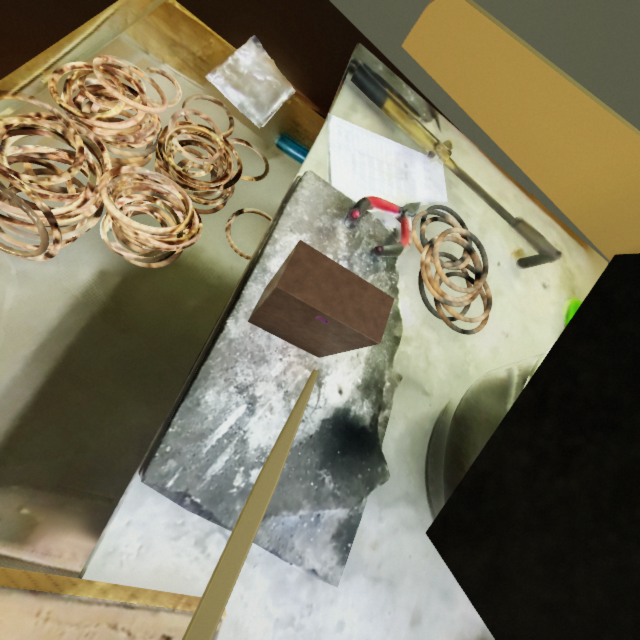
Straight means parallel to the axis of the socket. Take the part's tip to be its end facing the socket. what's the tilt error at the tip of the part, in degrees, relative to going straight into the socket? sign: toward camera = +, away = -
-4°

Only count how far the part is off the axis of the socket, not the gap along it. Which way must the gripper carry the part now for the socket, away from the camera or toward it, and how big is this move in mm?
Away from the camera, 4 mm.

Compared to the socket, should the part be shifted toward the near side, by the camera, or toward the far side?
Toward the far side, 4 mm.

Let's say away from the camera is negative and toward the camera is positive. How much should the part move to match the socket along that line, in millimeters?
-4 mm

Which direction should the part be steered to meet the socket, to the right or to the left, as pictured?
It should be steered to the left.

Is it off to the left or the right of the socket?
right

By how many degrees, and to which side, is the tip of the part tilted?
3° to the right

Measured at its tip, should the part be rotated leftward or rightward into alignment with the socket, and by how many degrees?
Leftward, 3°
